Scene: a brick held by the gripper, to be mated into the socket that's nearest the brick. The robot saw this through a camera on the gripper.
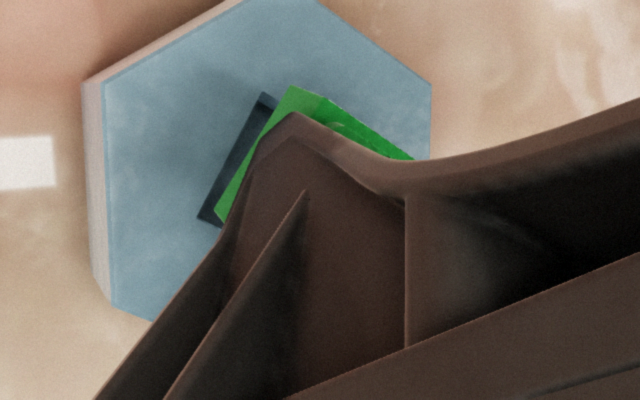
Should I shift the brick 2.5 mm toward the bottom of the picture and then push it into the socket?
Not yet. Swing the brick's back end 9° toward the top of the picture, pivoting on its leading end. Then make that move, and slide it straight in.

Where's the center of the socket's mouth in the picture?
[286, 185]

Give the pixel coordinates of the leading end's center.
[308, 181]

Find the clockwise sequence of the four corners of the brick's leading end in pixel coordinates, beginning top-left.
[290, 83], [396, 155], [324, 269], [212, 209]

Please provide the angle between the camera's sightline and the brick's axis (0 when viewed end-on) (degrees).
26

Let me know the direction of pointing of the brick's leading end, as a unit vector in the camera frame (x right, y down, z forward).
[-0.37, -0.28, 0.88]

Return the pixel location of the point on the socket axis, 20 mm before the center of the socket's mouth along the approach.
[324, 198]

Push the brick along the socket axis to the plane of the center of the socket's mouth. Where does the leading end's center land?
[290, 176]
